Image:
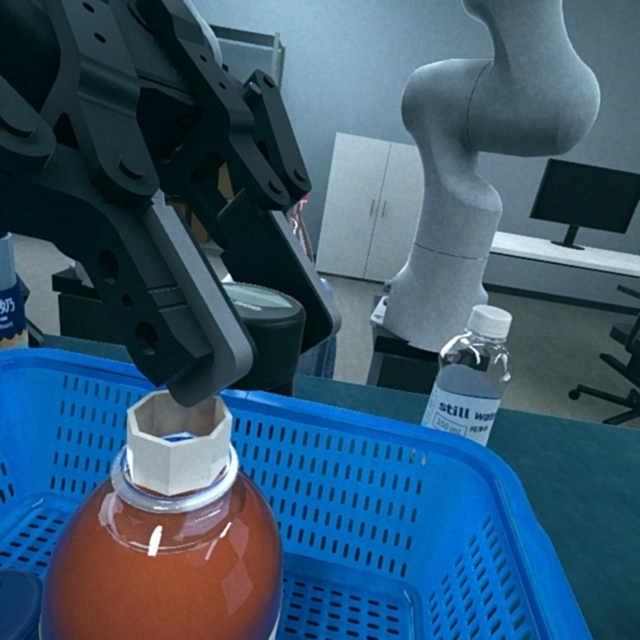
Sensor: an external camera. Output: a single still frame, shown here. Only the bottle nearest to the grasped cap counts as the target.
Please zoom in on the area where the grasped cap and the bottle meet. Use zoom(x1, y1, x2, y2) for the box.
zoom(70, 240, 400, 570)
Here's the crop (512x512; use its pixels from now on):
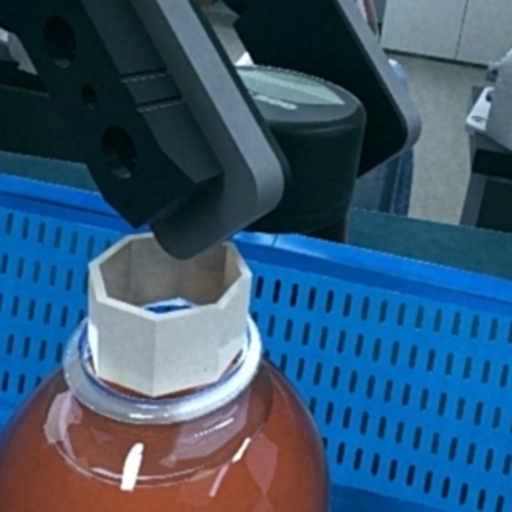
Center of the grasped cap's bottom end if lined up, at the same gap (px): (176, 199)
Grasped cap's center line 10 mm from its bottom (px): (268, 132)
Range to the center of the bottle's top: 11.6 cm
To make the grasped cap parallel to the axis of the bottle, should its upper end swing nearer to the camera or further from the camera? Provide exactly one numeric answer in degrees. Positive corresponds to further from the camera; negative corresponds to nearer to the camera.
-2
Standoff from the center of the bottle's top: 12.9 mm
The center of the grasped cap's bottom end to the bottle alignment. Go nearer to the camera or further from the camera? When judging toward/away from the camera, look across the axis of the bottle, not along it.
Nearer
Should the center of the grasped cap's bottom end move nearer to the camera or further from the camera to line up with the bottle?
Nearer
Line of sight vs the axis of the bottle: 55 deg
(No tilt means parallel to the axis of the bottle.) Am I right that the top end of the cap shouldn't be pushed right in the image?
Yes
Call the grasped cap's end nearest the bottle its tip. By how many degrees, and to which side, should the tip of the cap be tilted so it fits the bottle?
3° to the right
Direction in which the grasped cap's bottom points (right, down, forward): [-0.20, 0.93, 0.31]
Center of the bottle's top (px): (172, 269)
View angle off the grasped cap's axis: 65 deg
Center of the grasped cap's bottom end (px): (259, 188)
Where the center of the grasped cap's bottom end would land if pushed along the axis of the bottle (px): (252, 255)
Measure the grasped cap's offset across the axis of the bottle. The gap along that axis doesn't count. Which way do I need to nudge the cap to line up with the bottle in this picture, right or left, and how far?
Left, 12.6 mm
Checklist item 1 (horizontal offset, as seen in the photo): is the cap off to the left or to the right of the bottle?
Right
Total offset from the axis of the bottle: 13.5 mm
